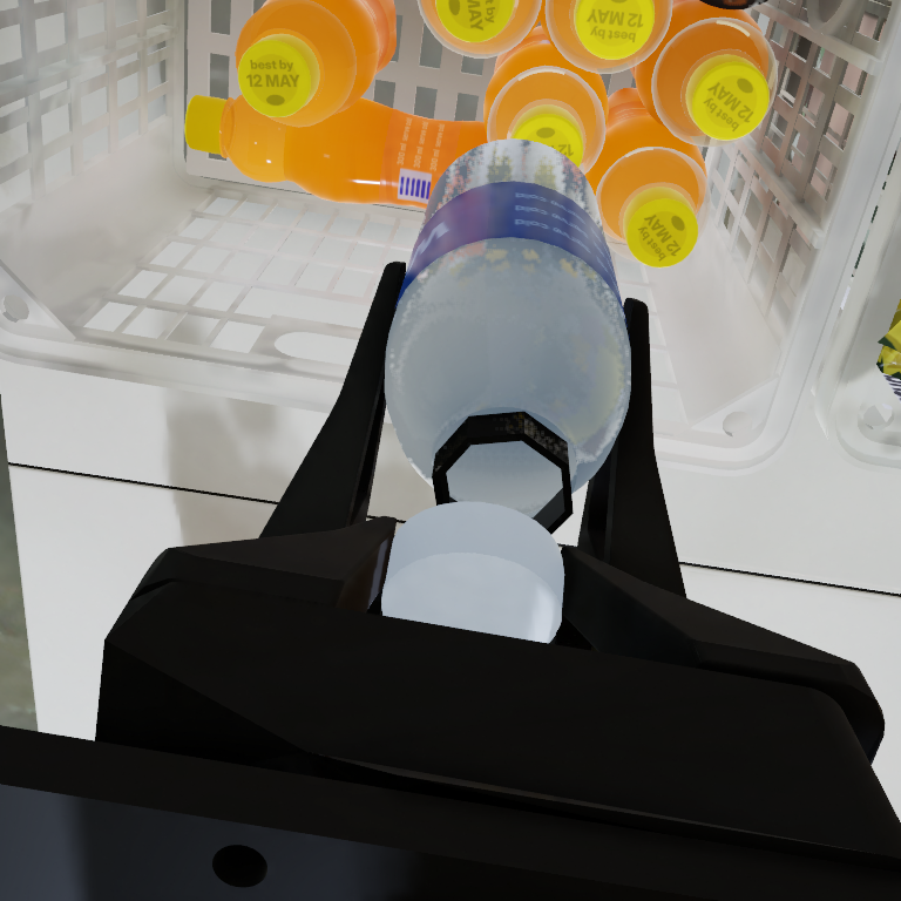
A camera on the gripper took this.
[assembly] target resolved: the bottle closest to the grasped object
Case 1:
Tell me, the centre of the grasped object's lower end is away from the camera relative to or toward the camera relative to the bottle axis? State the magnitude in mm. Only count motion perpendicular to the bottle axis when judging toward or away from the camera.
Away, 9.8 mm

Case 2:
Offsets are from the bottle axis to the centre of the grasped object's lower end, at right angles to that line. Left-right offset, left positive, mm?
3.7 mm

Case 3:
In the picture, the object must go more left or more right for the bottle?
More right

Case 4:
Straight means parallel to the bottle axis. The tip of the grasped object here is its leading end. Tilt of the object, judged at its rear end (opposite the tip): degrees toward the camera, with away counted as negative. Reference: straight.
-14°

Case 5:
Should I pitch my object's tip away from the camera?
Yes.

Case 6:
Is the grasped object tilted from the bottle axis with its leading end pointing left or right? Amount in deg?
0°
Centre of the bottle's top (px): (502, 495)
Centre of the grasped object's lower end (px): (475, 561)
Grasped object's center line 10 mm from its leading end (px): (471, 608)
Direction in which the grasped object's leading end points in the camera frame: [0.09, -0.68, 0.73]
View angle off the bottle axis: 32°
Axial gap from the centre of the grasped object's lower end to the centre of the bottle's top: 6.2 mm
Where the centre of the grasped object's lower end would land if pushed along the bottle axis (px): (477, 541)
